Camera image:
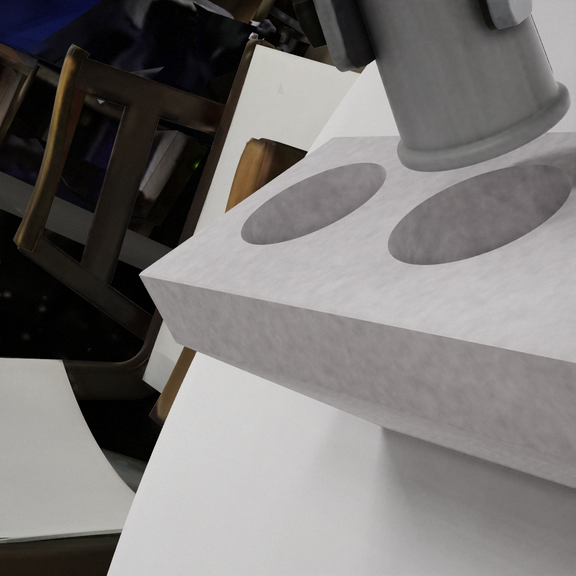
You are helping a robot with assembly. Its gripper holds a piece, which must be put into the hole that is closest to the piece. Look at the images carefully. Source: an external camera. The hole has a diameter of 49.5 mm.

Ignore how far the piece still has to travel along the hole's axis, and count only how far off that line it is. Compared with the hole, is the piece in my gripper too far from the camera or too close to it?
It's too far from the camera.

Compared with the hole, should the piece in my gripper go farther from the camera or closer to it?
It should go closer to the camera.

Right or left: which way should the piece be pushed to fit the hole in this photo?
It should be pushed to the left.

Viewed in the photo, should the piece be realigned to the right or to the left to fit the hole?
Left
